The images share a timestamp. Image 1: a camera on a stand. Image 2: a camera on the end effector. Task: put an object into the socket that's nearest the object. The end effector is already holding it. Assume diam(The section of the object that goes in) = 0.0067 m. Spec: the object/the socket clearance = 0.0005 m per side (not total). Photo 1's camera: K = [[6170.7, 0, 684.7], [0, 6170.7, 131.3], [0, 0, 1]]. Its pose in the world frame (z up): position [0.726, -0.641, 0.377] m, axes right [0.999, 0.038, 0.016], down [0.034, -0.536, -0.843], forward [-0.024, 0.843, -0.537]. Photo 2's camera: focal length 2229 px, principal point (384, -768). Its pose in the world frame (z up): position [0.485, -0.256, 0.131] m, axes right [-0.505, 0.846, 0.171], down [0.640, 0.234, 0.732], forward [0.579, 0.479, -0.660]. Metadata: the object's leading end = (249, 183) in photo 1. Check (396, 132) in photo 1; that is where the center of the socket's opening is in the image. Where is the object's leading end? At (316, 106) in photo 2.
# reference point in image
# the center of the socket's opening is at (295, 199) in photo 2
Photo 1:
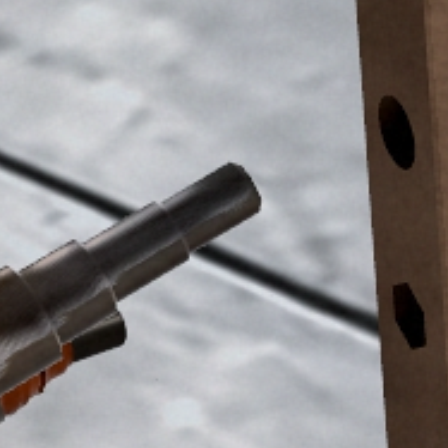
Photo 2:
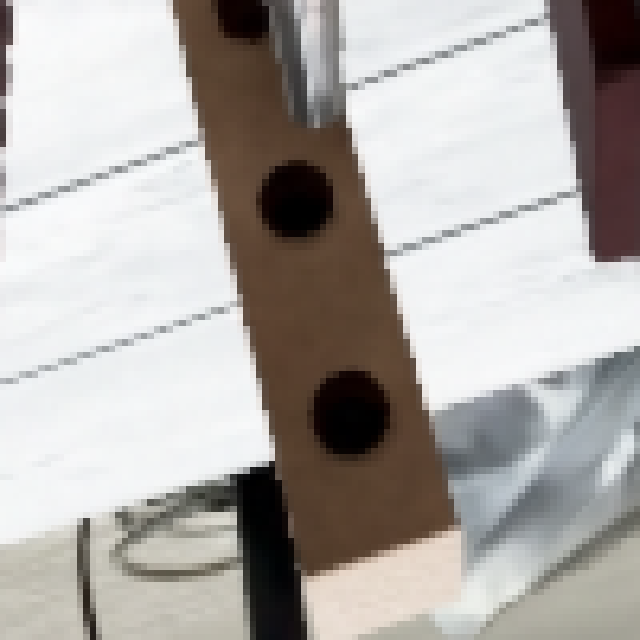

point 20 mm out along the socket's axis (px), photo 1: (213, 185)
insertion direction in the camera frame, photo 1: [0.86, -0.26, 0.43]
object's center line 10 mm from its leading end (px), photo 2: (308, 37)
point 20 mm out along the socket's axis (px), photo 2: (283, 127)
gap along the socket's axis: 1.44 cm
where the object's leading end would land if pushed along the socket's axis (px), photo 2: (324, 159)
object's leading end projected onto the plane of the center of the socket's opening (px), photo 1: (380, 145)
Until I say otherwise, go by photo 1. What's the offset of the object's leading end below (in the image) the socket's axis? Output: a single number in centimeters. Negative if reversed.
0.08
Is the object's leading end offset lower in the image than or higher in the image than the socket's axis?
lower
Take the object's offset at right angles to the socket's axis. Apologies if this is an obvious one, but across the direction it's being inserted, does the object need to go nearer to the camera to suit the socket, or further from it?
nearer
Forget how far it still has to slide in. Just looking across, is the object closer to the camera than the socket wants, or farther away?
farther away
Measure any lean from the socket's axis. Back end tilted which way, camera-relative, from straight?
Away from the camera.
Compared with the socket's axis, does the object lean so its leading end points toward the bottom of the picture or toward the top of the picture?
up
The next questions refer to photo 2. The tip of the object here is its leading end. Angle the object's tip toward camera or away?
away
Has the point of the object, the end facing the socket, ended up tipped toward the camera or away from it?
Toward the camera
